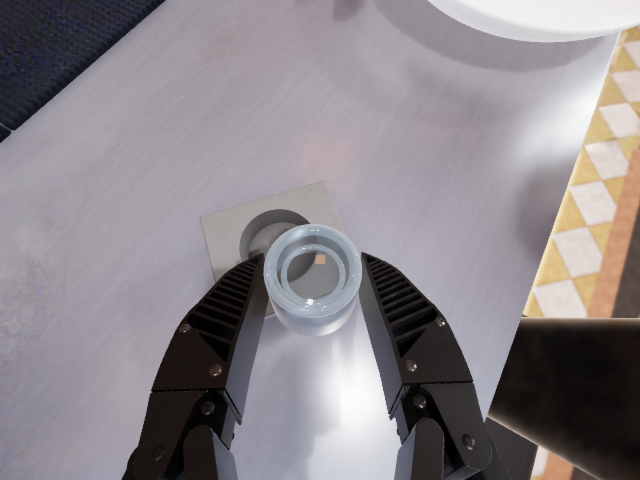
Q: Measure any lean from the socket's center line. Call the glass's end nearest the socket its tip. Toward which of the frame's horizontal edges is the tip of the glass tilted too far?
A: Toward the bottom edge
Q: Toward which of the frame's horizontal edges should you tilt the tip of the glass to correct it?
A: Toward the top edge
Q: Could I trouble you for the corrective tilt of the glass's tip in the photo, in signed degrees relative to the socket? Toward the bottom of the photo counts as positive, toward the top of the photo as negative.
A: -10°
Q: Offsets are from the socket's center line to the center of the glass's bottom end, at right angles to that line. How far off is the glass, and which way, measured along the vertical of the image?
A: 31 mm toward the bottom
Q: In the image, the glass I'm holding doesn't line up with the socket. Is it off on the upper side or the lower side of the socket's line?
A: lower
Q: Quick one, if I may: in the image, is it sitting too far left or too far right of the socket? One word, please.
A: right
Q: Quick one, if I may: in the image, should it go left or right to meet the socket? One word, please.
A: left
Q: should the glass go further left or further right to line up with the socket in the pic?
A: further left
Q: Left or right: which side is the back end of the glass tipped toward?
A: Left
